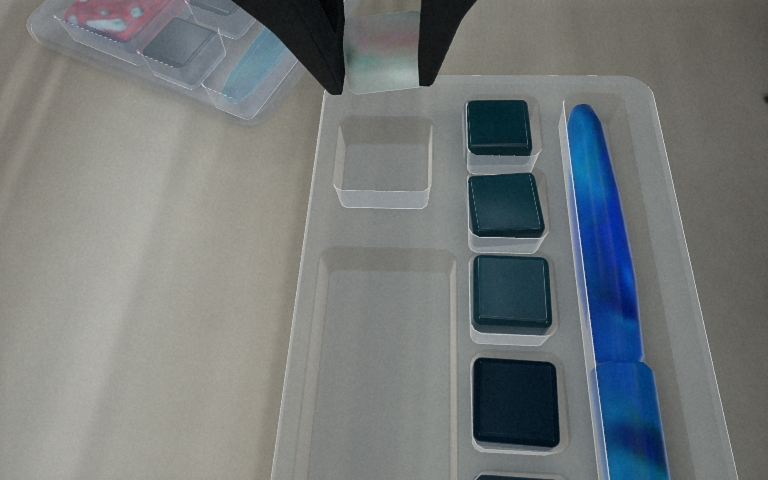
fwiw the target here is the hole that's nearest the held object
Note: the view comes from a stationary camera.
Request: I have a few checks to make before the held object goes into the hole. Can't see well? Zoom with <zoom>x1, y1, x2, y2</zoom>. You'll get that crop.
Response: <zoom>200, 0, 460, 260</zoom>
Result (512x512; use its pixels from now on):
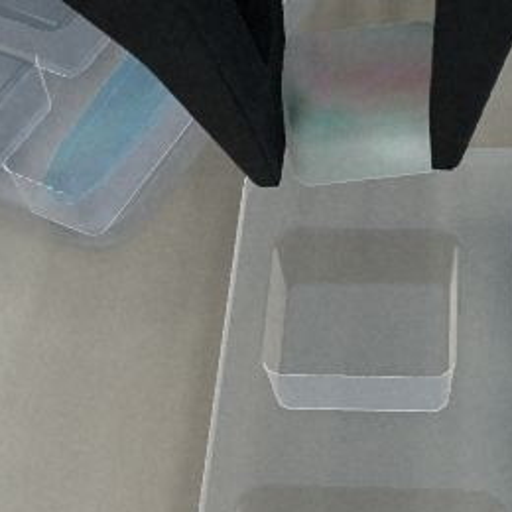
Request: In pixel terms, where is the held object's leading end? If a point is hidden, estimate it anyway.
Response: (369, 132)
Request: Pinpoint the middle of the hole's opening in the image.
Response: (361, 299)
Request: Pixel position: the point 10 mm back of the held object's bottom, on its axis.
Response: (364, 71)
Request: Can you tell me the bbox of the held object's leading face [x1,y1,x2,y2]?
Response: [286, 73, 457, 194]
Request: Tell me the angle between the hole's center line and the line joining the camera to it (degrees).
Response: 37
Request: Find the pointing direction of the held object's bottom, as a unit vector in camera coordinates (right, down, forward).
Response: [0.06, 0.48, 0.88]
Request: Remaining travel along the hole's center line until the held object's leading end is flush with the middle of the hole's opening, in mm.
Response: 30 mm
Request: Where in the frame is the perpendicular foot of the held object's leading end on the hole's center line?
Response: (349, 157)
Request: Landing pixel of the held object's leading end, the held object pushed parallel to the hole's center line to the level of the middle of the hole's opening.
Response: (378, 276)
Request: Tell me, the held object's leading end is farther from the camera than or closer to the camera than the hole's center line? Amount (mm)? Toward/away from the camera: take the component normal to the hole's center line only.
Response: 4 mm farther
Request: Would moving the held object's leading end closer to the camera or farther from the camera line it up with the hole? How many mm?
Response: 4 mm closer
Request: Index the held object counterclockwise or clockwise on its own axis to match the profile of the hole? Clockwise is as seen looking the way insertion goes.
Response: Clockwise
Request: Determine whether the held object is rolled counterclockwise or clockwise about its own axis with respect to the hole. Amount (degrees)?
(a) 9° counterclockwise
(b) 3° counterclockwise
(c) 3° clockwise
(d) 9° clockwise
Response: a
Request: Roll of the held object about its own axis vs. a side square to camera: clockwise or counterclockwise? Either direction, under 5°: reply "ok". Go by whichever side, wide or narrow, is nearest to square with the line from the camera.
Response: ok
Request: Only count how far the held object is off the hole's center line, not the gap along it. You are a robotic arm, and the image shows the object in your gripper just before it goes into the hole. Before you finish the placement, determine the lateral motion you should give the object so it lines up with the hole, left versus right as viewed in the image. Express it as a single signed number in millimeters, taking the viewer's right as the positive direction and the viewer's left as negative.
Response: -3 mm
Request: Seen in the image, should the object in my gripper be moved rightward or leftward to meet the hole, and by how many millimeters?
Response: Leftward, 3 mm
